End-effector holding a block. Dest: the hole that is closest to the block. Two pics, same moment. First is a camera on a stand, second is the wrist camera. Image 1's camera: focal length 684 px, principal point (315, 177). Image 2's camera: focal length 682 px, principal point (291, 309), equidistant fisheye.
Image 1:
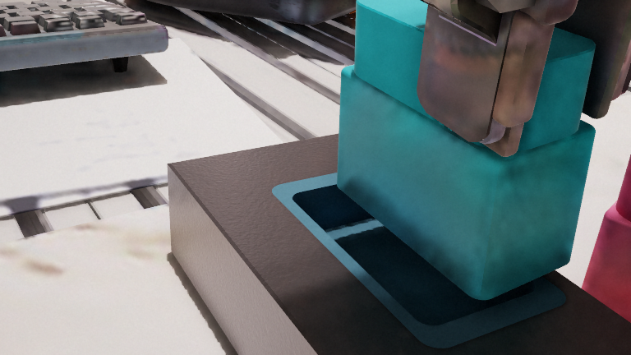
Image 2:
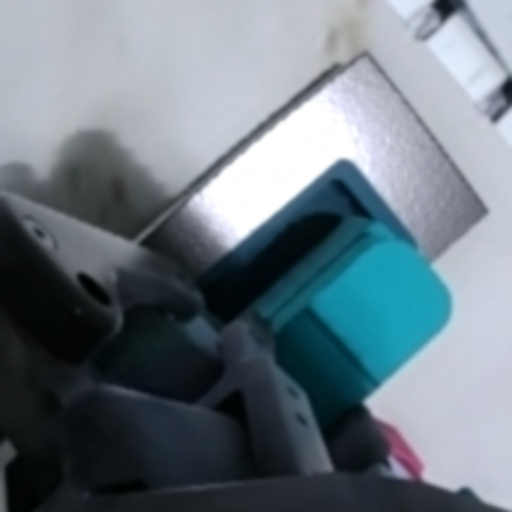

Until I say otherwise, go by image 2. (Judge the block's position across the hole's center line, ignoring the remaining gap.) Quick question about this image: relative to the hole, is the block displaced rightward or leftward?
It's displaced rightward.

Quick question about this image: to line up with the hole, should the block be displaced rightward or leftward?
It should be displaced leftward.

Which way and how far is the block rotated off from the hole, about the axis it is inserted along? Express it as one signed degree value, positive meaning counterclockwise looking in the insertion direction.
+2°

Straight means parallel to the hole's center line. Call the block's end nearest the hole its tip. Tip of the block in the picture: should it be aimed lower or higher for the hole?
higher

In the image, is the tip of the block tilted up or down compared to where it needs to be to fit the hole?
down

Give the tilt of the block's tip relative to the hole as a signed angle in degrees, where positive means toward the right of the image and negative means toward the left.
+3°

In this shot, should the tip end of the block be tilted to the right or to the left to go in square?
It should be tilted to the left.

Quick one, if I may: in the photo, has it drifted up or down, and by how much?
Down, 10.2 mm

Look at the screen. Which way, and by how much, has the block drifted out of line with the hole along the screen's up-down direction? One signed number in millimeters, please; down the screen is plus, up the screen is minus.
+10.2 mm

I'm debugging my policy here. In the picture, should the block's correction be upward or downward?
Upward
